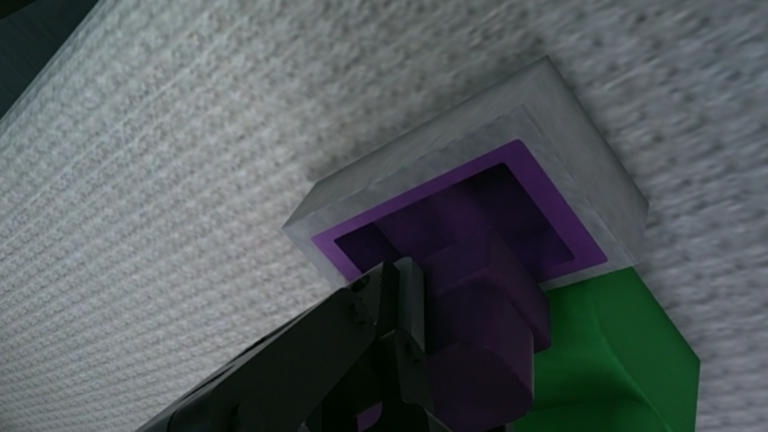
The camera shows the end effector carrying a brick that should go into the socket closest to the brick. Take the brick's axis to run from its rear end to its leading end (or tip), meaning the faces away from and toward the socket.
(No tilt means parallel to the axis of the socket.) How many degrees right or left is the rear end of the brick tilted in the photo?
10° right.
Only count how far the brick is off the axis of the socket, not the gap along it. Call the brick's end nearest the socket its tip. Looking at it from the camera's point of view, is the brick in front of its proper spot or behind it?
behind
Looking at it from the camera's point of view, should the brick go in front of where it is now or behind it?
front
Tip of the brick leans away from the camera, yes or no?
Yes
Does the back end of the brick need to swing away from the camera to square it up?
Yes
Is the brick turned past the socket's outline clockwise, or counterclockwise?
clockwise
